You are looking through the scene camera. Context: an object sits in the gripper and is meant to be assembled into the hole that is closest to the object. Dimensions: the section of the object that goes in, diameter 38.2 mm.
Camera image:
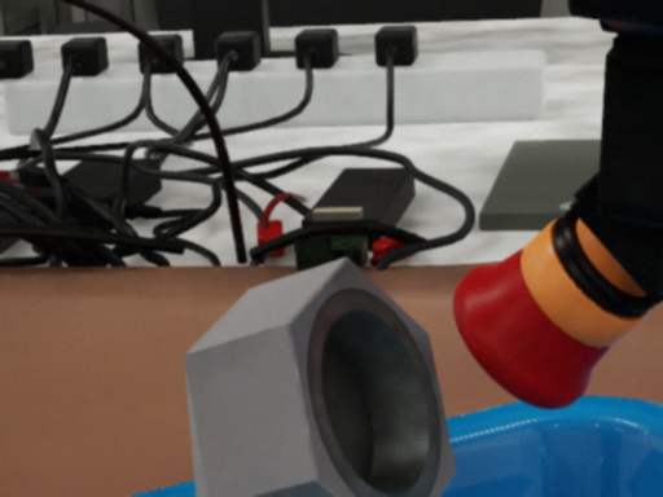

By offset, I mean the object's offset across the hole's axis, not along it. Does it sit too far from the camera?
Yes.

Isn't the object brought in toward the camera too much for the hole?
No

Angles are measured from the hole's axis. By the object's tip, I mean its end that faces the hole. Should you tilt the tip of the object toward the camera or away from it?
toward

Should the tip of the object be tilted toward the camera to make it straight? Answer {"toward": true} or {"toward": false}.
{"toward": true}

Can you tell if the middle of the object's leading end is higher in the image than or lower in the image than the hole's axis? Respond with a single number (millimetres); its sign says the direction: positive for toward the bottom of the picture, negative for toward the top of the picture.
-3.9

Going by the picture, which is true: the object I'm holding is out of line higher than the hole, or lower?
higher

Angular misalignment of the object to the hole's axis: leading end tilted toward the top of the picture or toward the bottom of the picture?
Down

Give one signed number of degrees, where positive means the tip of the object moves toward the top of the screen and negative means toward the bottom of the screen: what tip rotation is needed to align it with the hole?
22.0
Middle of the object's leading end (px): (509, 347)
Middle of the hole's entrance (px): (377, 401)
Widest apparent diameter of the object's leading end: 159 px
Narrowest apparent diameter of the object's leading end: 77 px
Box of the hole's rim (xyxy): [321, 309, 428, 494]
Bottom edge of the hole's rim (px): (402, 493)
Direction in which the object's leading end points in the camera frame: [-0.61, 0.60, 0.52]
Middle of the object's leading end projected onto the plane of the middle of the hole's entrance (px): (419, 372)
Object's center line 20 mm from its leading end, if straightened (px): (586, 325)
